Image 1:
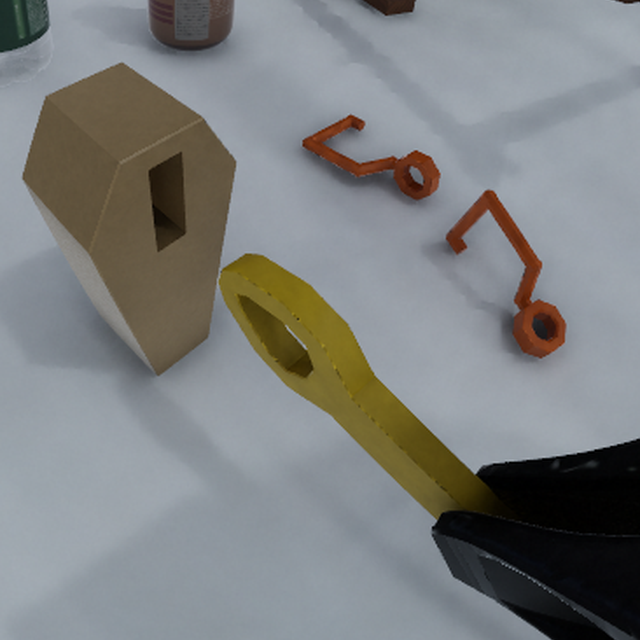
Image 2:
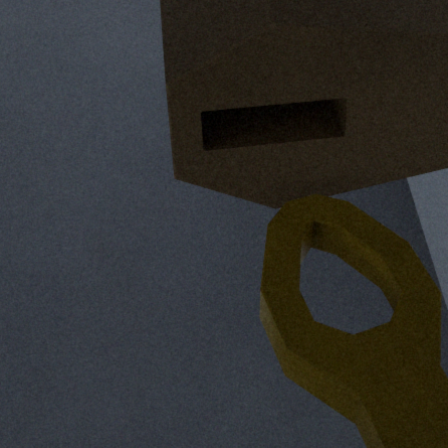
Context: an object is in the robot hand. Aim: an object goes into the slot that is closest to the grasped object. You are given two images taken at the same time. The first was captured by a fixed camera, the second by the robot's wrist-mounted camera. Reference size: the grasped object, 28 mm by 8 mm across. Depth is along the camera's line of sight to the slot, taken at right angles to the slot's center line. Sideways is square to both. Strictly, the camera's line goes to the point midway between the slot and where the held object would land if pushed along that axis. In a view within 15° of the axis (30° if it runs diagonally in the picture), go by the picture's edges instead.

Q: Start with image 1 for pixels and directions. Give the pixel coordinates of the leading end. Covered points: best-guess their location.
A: [231, 267]

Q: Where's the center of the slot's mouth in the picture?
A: [168, 204]

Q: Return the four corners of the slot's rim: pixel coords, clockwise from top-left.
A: [148, 170], [182, 150], [186, 233], [157, 252]

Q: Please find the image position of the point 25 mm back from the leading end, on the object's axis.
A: [303, 345]

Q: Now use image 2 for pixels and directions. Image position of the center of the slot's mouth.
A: [275, 124]

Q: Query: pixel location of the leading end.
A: [299, 211]

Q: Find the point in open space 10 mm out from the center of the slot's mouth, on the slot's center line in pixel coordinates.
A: [282, 154]

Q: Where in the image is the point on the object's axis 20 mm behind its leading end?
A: [343, 291]

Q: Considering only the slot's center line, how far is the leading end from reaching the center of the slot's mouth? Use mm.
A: 25.0 mm

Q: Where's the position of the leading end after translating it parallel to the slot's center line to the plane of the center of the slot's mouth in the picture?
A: [280, 129]

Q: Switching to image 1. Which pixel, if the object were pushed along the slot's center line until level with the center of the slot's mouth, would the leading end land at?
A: [164, 210]

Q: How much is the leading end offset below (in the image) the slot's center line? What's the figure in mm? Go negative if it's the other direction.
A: 1.8

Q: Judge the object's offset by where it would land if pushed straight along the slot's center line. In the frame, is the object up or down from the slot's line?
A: It's down from the line in the frame.

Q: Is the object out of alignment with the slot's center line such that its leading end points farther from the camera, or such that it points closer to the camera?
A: Closer

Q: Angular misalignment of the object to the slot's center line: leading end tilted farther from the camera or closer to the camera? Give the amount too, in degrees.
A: 9 deg closer

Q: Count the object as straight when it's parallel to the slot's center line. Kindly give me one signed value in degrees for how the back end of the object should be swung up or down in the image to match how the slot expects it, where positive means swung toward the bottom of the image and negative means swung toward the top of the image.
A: -9°

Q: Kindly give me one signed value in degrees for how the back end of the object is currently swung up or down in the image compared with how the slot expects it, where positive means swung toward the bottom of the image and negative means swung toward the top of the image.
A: +9°
